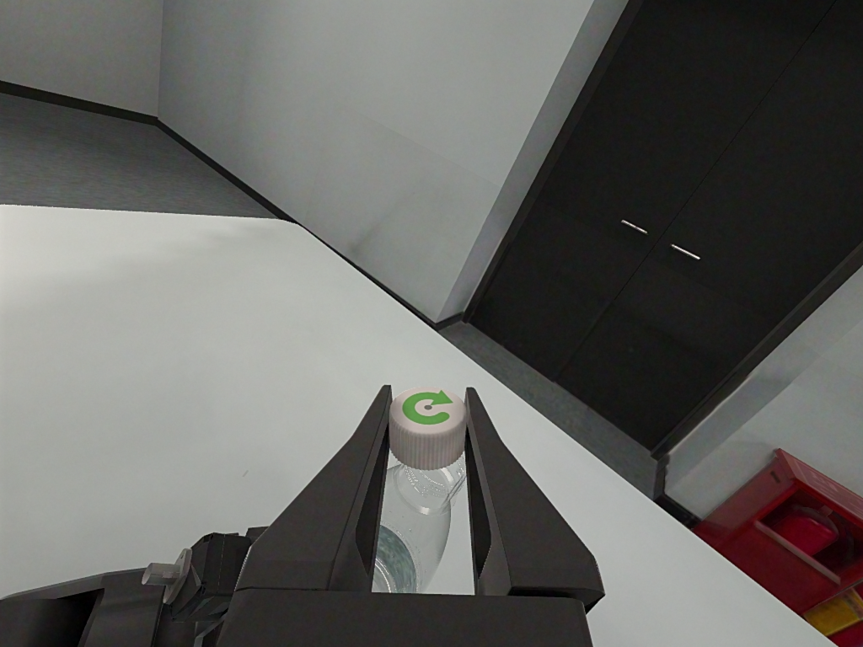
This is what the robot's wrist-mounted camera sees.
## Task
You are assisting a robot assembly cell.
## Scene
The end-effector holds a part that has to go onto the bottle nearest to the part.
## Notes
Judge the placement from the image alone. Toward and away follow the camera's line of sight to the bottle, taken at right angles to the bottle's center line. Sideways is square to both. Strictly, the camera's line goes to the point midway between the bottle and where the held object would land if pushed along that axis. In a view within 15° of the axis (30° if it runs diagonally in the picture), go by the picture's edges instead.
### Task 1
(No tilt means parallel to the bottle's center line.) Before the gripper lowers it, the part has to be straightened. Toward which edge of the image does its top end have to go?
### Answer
Right
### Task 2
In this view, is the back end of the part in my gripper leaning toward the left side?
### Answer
Yes
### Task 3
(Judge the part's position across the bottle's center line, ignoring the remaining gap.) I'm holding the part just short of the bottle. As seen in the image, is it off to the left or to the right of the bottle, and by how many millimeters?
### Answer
To the left, 8.6 mm
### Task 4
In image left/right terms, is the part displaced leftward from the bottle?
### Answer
Yes
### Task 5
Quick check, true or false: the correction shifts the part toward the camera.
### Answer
False
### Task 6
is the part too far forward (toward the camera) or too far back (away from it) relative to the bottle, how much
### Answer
too far forward, 9.1 mm
